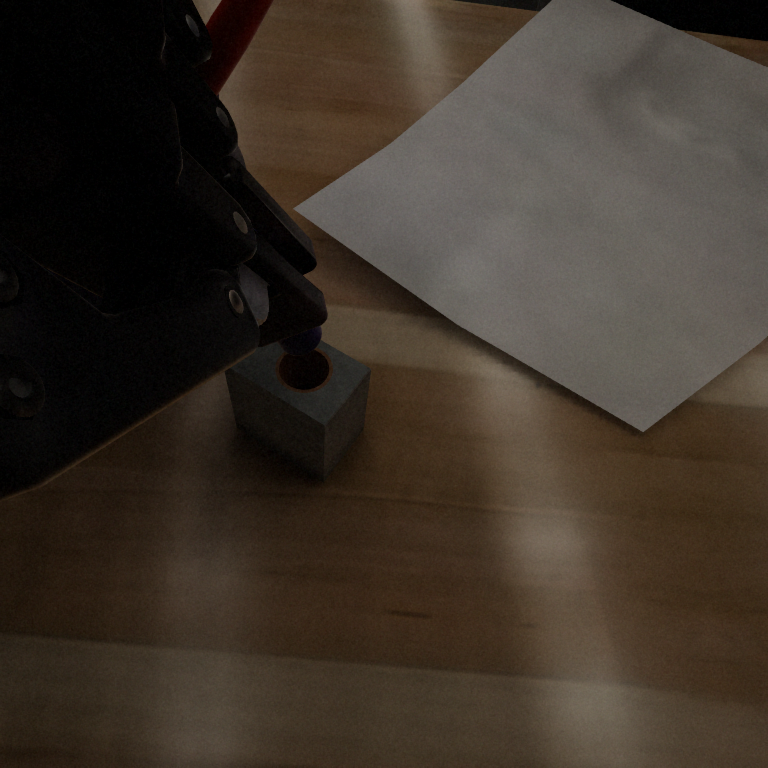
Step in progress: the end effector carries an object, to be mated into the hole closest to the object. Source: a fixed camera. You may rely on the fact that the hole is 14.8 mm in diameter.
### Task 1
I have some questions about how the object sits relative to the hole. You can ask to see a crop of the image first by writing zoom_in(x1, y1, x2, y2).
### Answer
zoom_in(250, 290, 360, 400)
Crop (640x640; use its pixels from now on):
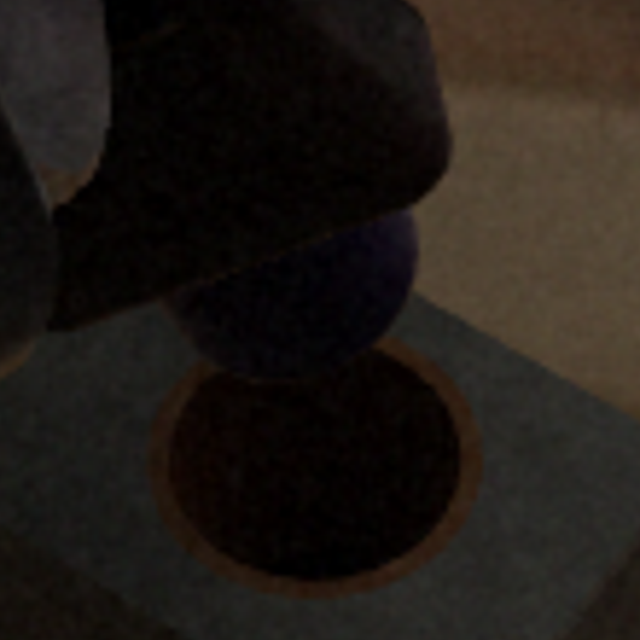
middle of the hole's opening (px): (315, 457)
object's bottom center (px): (297, 269)
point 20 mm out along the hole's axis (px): (308, 215)
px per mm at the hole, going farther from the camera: 16.2

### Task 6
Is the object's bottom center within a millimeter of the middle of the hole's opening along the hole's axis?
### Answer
no
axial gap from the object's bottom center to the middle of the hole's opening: 15.8 mm
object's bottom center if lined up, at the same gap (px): (309, 270)
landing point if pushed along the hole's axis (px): (304, 455)

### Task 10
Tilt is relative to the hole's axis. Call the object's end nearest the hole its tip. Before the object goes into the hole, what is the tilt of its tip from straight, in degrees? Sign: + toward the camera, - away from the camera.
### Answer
-10°

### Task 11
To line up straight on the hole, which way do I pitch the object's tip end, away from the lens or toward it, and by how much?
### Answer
Toward the lens, 10°

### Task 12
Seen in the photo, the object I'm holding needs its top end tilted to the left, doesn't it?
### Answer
No

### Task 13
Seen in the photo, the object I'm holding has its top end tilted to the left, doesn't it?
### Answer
Yes
